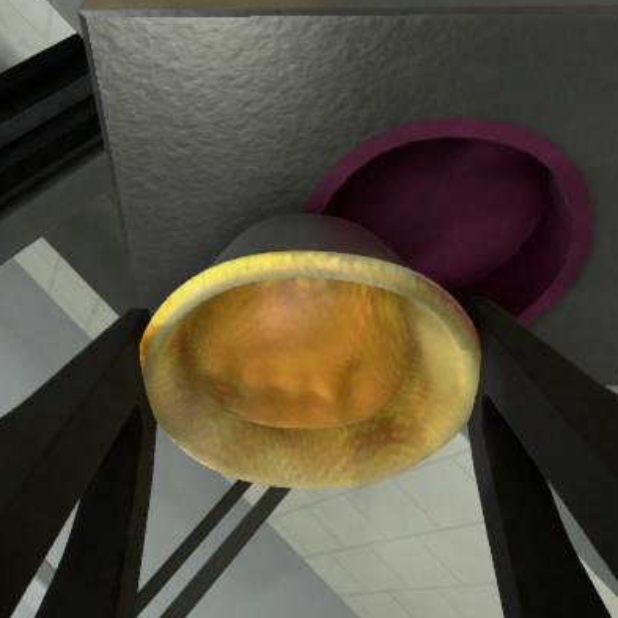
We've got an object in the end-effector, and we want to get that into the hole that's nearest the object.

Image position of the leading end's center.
[304, 284]
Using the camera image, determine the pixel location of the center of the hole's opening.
[439, 251]
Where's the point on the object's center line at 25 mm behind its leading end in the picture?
[309, 398]
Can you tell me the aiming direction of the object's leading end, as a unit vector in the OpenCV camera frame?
[-0.02, -0.65, 0.76]
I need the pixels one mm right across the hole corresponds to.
5.9
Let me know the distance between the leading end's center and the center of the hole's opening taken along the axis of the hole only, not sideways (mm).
3.8 mm
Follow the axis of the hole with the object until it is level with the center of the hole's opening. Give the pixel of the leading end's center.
[304, 269]
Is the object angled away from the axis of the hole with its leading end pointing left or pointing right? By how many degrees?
left, 1°
